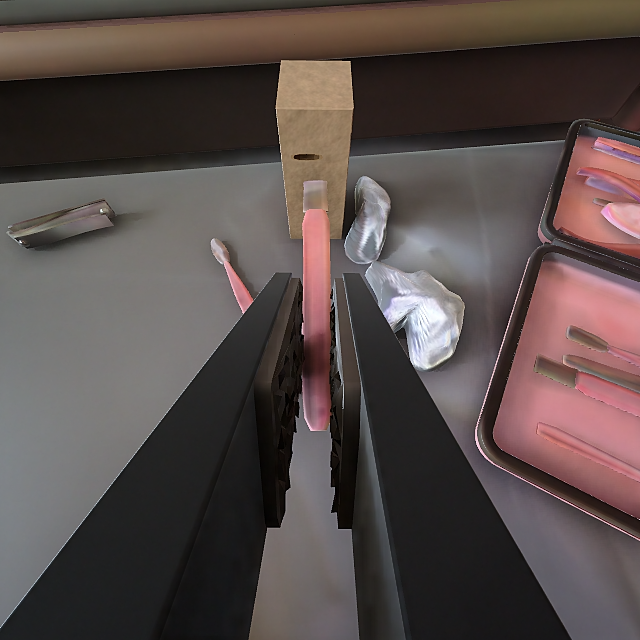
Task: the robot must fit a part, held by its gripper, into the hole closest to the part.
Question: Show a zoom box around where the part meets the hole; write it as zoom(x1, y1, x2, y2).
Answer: zoom(260, 150, 380, 270)
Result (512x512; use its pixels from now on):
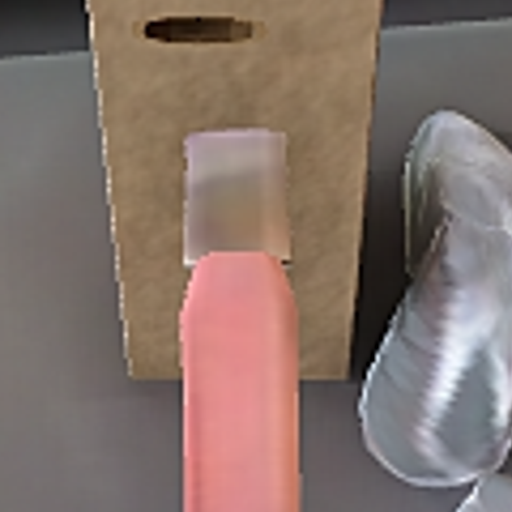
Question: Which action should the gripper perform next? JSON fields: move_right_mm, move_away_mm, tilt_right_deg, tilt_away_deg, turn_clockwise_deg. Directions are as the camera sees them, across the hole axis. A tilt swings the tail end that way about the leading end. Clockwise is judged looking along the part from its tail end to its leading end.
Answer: {"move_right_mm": -3.4, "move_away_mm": -1.6, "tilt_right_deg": -1, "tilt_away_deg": 0, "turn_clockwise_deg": 0}
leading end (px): [236, 137]
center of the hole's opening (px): [199, 30]
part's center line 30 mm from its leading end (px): [239, 413]
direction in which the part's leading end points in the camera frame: [-0.02, -0.89, 0.46]
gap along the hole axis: 11.4 mm
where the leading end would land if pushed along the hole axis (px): [237, 48]
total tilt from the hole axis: 1 degree
